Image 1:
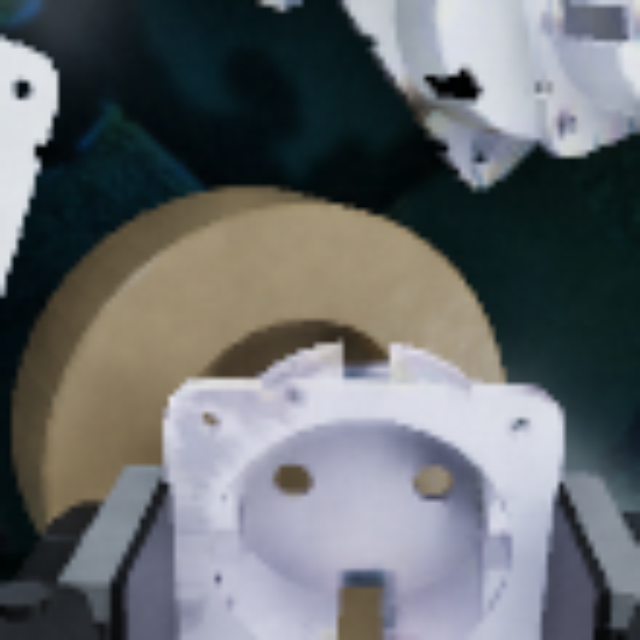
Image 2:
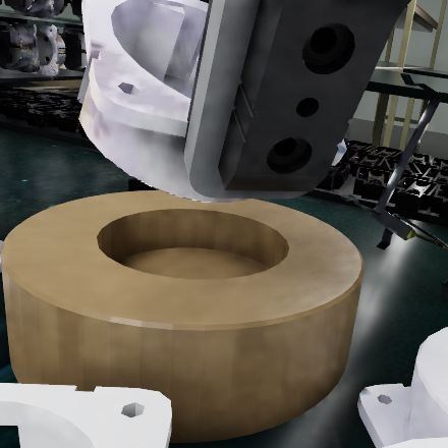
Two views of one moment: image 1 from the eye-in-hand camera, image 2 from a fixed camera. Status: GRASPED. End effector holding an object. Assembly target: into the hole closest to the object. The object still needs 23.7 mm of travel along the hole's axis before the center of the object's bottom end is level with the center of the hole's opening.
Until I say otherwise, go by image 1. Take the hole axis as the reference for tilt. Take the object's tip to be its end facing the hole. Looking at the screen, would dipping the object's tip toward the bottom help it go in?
Yes

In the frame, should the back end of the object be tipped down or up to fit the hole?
up
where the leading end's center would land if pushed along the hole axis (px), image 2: [179, 240]
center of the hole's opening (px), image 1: [297, 453]
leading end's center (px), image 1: [363, 476]

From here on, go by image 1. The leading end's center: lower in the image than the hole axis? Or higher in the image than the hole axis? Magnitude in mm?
4 mm higher

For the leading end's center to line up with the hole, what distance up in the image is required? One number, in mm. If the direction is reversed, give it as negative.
-4
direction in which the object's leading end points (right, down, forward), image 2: [-0.46, 0.66, 0.60]
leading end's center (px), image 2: [183, 134]
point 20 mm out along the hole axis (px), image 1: [353, 494]

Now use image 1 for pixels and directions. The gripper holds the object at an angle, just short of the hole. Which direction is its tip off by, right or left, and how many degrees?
Right, 26 degrees
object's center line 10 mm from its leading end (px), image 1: [362, 515]
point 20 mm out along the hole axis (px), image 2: [201, 152]
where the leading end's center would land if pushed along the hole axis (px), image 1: [295, 428]
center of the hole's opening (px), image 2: [196, 238]

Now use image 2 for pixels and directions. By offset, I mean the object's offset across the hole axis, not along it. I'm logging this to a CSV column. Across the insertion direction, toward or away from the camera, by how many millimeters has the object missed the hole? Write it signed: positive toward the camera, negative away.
1

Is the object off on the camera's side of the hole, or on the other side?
the camera's side
